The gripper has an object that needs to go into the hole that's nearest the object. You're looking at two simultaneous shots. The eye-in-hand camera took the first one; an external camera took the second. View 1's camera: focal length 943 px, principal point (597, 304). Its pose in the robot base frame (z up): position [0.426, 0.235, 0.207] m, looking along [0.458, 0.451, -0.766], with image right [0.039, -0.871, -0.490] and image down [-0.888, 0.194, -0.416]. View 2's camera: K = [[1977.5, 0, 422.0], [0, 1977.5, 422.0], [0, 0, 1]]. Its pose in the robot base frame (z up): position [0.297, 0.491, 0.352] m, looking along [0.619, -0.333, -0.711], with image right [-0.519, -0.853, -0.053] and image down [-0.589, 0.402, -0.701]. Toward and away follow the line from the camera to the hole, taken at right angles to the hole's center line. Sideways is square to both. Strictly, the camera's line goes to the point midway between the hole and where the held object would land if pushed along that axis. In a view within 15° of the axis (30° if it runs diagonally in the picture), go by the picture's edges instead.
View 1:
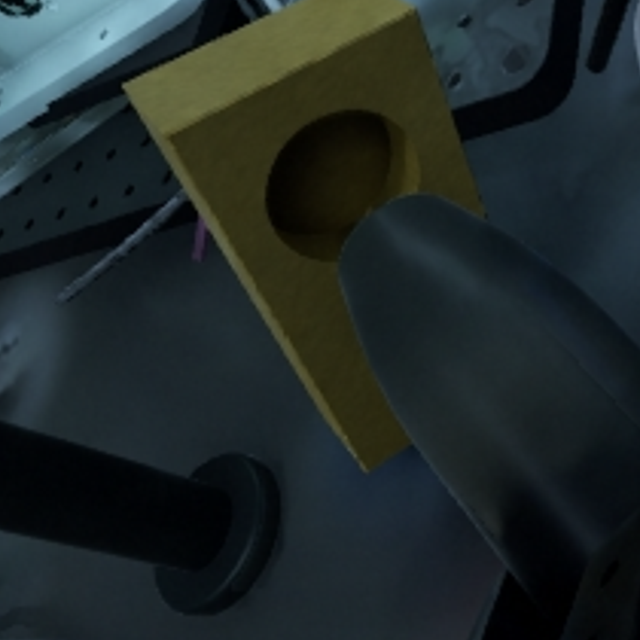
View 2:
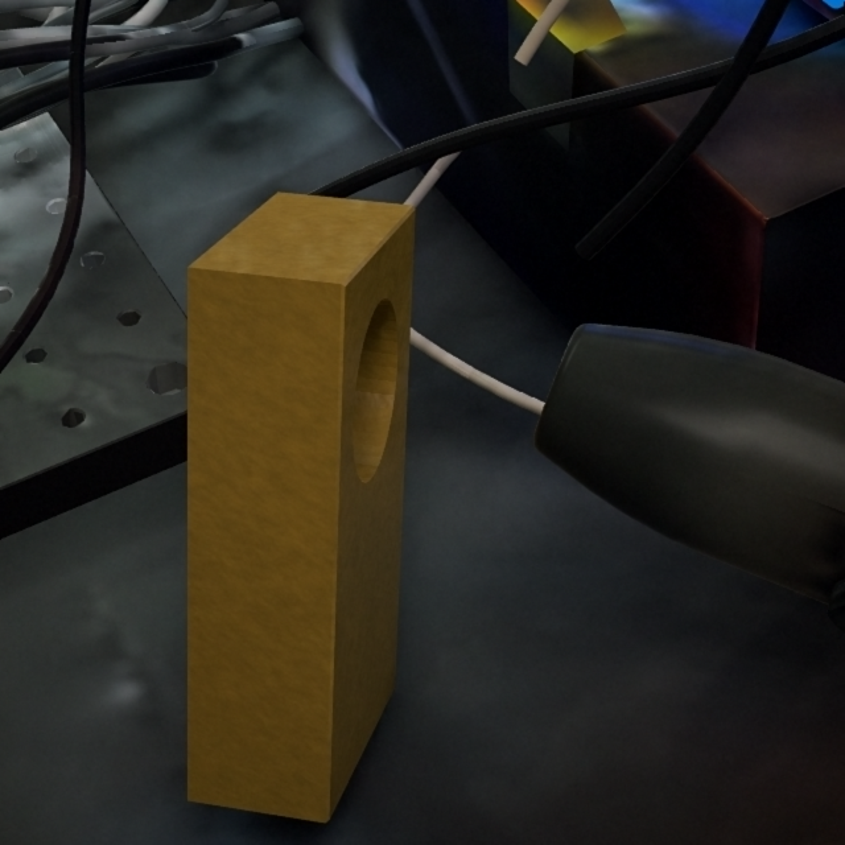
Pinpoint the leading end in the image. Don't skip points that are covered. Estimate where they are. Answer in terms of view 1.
(394, 242)
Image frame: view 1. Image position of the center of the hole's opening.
(346, 188)
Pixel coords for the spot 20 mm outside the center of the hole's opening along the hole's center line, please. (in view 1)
(388, 227)
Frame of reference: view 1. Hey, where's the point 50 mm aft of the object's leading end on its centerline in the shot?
(556, 430)
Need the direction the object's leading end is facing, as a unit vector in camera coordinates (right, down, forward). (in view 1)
[-0.63, -0.65, 0.44]
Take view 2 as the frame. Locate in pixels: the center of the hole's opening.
(376, 390)
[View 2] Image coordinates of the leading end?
(553, 384)
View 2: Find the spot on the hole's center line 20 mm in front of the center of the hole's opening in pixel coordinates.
(478, 402)
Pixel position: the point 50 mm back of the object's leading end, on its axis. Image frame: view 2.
(808, 482)
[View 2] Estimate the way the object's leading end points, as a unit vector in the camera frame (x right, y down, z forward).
[-0.93, -0.36, 0.09]
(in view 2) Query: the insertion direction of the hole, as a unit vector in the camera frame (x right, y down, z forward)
[-0.97, -0.12, 0.19]
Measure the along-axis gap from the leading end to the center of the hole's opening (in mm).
34.7 mm
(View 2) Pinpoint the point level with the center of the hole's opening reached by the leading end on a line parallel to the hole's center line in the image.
(372, 362)
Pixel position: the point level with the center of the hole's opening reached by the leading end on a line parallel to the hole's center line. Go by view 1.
(318, 171)
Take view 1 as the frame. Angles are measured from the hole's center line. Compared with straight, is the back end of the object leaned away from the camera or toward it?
Away from the camera
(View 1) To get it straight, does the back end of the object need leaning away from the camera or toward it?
Toward the camera
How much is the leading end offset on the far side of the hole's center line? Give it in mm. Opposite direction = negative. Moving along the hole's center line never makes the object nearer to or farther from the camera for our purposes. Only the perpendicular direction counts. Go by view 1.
-7.9
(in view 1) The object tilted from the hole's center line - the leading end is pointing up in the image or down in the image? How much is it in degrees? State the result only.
up, 4.9°
